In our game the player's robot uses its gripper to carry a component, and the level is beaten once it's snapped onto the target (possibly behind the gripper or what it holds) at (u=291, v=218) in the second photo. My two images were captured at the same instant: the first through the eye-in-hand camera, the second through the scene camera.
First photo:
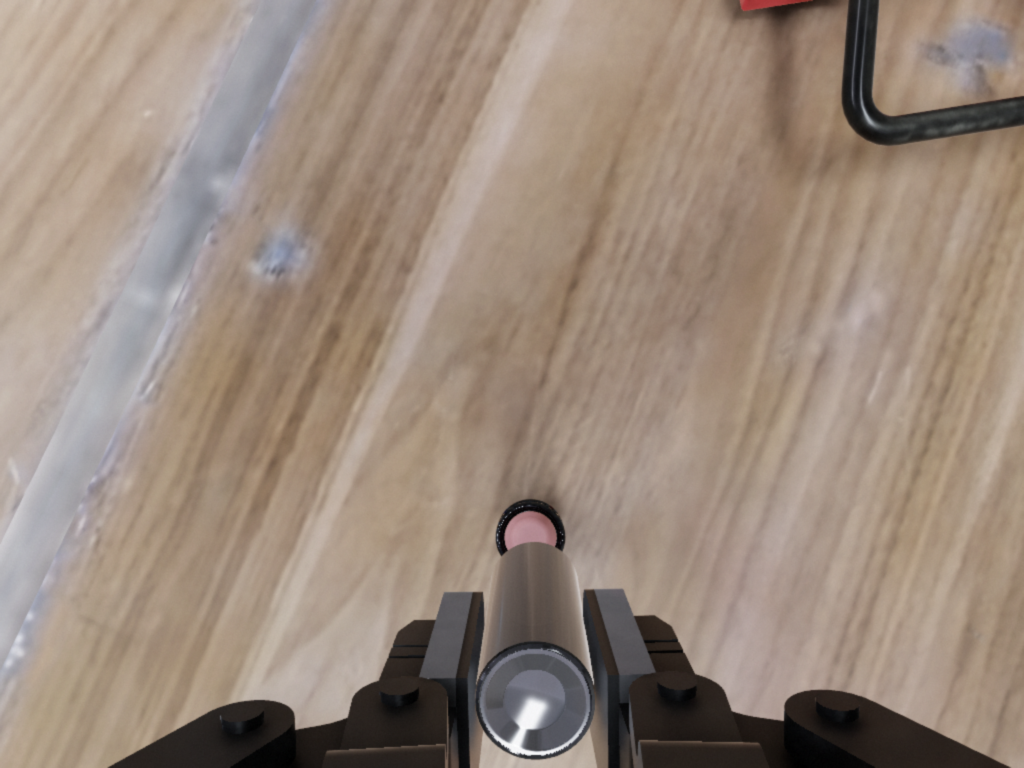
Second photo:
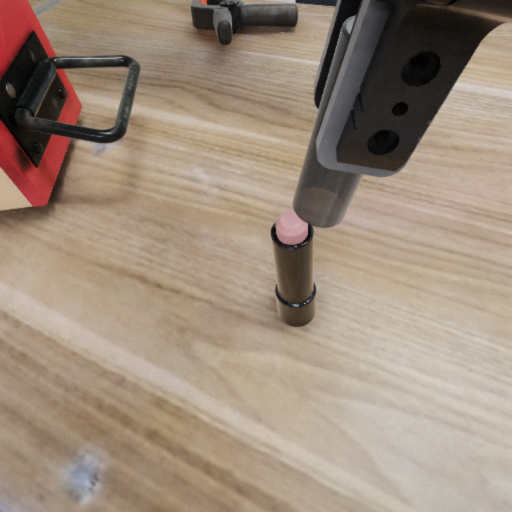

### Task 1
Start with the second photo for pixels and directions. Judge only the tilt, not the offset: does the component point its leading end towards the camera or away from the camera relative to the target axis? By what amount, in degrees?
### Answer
0°
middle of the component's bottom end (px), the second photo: [319, 206]
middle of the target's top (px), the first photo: [530, 537]
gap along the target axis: 5 mm
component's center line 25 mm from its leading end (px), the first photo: [534, 627]
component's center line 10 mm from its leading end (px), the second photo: [327, 185]
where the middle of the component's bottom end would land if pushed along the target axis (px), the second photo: [319, 216]

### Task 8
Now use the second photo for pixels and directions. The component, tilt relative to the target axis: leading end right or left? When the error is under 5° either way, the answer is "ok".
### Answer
left

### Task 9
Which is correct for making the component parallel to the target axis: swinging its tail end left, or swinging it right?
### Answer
left
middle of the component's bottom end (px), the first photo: [534, 584]
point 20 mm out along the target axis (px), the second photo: [288, 175]
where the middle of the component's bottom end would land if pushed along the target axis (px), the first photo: [534, 582]
